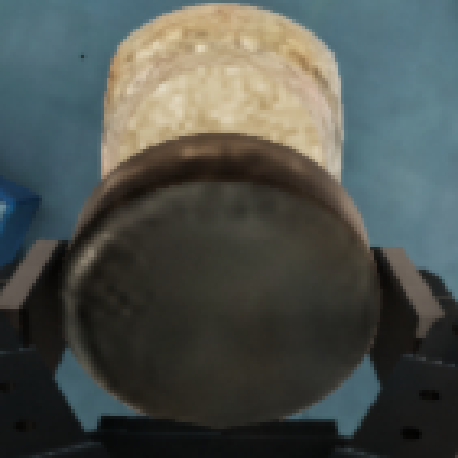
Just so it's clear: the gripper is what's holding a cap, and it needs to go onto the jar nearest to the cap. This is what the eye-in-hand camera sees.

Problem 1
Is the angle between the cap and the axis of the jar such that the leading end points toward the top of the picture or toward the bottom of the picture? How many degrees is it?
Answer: 23° up
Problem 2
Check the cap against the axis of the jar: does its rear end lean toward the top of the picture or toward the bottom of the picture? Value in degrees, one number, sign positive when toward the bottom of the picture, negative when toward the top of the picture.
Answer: 23
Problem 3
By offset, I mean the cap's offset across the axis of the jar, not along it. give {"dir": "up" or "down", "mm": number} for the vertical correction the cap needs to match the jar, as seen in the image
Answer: {"dir": "up", "mm": 18.6}
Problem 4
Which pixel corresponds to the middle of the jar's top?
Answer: (221, 170)
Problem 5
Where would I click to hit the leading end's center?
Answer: (219, 267)
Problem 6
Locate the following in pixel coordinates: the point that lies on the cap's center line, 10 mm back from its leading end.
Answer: (219, 295)
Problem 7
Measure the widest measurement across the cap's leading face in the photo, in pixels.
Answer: 296
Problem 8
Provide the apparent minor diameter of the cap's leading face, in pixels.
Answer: 242
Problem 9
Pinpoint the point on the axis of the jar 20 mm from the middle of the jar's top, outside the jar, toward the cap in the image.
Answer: (220, 177)
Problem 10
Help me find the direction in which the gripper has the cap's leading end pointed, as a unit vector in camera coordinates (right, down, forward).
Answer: [0.04, -0.50, 0.86]
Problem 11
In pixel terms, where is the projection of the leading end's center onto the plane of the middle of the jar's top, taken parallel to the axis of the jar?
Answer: (220, 240)
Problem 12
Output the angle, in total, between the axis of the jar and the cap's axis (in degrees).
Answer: 23
